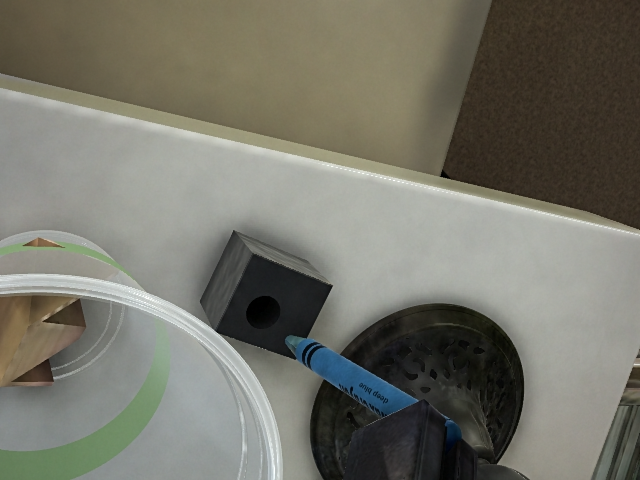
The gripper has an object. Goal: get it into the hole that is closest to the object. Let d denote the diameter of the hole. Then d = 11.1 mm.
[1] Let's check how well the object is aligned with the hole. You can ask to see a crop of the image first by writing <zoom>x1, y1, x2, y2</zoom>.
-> <zoom>200, 260, 360, 420</zoom>
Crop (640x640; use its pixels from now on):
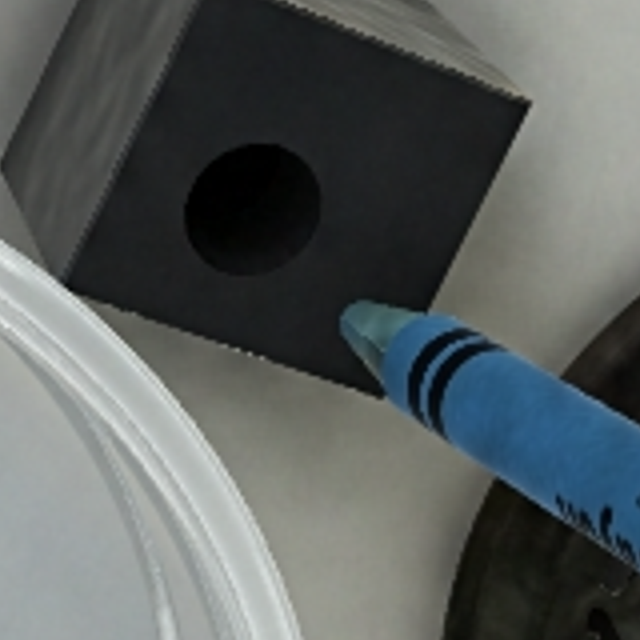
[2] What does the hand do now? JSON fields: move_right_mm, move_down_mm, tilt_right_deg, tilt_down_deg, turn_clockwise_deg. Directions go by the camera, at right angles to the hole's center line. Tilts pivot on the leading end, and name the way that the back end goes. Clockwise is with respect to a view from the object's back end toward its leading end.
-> {"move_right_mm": -6.2, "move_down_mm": -7.1, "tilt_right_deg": -8, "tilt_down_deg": 7, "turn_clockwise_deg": 0}
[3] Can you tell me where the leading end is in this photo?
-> (357,320)
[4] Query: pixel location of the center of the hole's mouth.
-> (253,210)
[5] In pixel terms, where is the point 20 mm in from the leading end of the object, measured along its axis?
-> (474,393)
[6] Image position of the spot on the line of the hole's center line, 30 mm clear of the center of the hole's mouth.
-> (363,369)
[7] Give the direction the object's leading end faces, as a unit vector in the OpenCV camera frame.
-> [-0.45, -0.13, 0.88]
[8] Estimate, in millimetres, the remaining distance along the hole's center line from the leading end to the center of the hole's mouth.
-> 7.5 mm
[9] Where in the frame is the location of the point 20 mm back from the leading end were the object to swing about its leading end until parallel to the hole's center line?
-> (438,433)
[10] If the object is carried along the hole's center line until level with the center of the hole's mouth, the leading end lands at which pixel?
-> (330,282)
